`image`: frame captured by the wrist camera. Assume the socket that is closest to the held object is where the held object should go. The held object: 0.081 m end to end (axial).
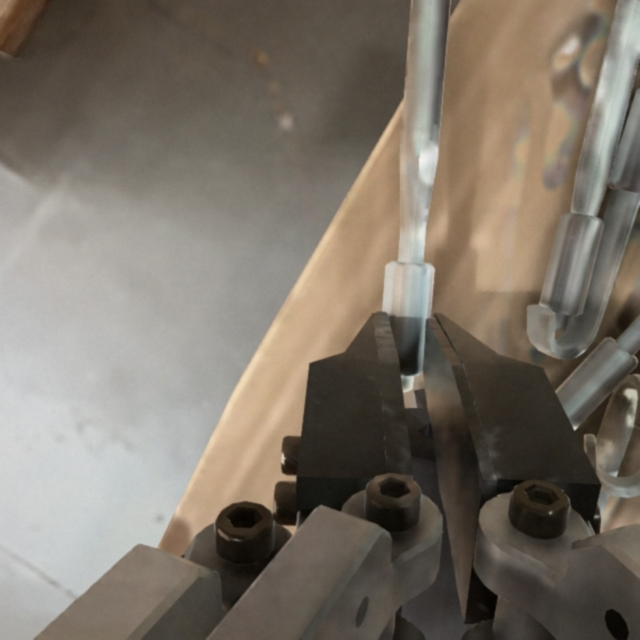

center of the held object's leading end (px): [400, 390]
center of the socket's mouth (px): [450, 433]
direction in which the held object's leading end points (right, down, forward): [-0.06, 0.99, 0.15]
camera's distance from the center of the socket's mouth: 13.2 cm
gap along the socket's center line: 5.8 mm
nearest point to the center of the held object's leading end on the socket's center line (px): [453, 402]
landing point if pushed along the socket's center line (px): [397, 420]
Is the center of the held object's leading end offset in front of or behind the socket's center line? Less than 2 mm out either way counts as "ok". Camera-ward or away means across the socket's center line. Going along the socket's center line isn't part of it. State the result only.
behind
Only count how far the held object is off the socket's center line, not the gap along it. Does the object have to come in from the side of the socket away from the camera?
Yes
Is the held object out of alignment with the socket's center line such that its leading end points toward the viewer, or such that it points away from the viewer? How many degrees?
1 degree toward
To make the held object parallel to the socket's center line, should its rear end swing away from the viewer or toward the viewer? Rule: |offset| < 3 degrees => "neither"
neither
